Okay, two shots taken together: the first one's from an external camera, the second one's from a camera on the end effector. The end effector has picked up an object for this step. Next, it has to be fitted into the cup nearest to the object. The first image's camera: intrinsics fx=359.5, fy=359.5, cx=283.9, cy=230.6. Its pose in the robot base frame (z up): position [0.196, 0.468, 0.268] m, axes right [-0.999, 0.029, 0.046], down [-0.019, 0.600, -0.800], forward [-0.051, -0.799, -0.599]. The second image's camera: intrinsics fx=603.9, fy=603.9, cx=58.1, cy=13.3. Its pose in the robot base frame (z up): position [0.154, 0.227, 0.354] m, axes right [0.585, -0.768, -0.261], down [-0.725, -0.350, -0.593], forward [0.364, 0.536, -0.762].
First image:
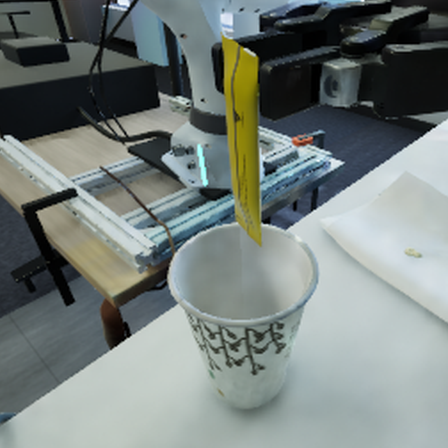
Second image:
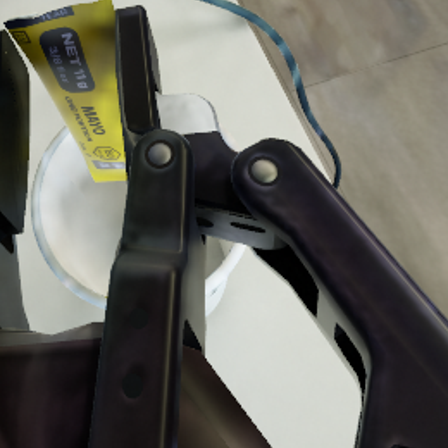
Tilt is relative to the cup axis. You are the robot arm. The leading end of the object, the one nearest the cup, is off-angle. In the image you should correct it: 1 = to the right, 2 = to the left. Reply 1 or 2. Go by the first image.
2
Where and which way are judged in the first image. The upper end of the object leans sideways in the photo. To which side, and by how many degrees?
Left, 1.7°
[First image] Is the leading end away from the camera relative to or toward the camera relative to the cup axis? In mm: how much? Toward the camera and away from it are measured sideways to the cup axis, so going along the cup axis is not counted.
4 mm away
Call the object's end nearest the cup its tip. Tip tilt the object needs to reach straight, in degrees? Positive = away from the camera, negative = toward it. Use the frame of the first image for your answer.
-2.9°
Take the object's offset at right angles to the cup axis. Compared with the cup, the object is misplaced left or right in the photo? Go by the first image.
Right
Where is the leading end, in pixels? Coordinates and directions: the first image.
x=247, y=234
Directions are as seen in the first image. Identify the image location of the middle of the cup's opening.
x=245, y=265
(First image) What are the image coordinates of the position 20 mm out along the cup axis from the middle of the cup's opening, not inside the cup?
x=244, y=239
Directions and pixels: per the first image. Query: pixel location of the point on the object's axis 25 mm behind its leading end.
x=245, y=198
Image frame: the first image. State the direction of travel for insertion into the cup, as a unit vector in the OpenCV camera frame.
[-0.05, 0.80, 0.60]
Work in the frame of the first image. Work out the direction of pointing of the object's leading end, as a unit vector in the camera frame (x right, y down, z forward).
[-0.02, 0.77, 0.64]
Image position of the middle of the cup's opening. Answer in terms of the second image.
x=137, y=191
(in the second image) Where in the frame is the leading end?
x=133, y=179
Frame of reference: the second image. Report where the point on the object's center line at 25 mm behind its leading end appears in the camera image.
x=119, y=147
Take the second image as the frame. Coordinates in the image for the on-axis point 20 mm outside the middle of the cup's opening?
x=128, y=171
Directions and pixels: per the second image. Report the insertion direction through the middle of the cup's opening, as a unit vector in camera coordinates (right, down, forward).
[0.26, 0.59, 0.76]
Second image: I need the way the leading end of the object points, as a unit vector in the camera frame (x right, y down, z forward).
[0.29, 0.63, 0.72]
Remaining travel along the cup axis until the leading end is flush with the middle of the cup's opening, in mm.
21 mm
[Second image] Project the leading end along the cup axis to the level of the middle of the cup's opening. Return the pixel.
x=142, y=200
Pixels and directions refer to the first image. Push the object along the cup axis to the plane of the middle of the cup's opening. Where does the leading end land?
x=248, y=261
